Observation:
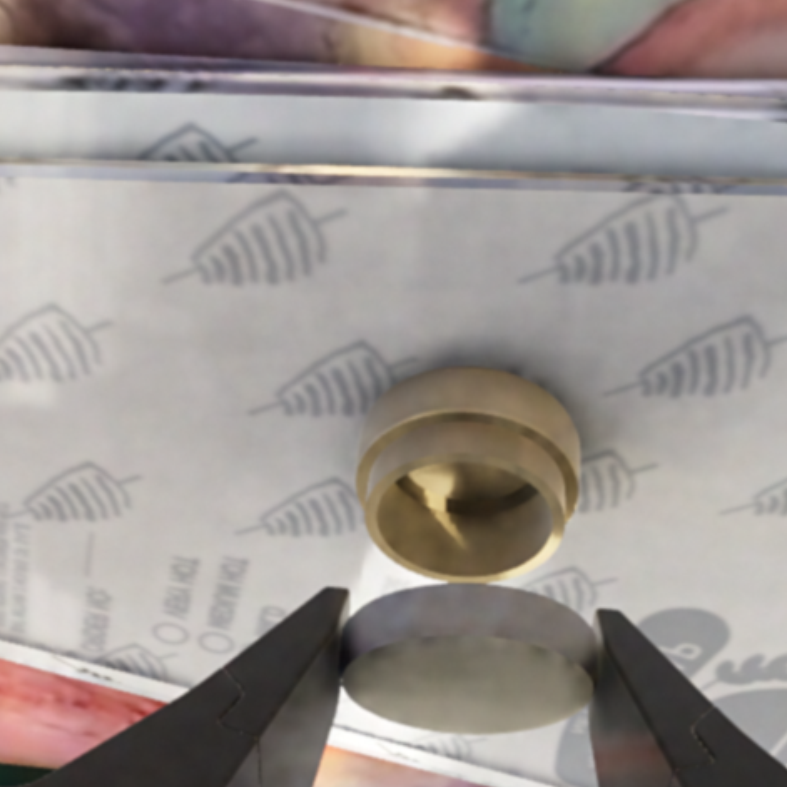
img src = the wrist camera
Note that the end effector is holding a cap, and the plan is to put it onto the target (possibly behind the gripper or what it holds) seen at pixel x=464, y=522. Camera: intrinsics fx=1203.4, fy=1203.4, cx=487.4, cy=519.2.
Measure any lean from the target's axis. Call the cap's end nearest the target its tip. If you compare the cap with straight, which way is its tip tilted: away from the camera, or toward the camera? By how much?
Toward the camera, 10 degrees
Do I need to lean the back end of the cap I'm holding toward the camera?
Yes.
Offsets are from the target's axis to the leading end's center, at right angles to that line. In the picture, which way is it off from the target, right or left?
right
